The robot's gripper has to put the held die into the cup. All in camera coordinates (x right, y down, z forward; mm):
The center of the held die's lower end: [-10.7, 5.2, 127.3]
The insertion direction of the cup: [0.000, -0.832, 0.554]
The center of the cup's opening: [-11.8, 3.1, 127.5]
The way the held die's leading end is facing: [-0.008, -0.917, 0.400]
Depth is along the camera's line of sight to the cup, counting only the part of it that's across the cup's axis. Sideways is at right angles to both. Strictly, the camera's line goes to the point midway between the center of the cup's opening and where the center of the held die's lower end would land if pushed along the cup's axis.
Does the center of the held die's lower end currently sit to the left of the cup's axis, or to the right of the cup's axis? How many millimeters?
Right, 1.2 mm
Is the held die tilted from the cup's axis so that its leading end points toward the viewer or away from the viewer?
Toward
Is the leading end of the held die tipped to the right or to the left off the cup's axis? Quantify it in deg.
Left, 2°
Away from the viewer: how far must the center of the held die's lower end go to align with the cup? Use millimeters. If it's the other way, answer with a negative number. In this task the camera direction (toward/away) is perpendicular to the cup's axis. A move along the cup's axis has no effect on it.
-0.9
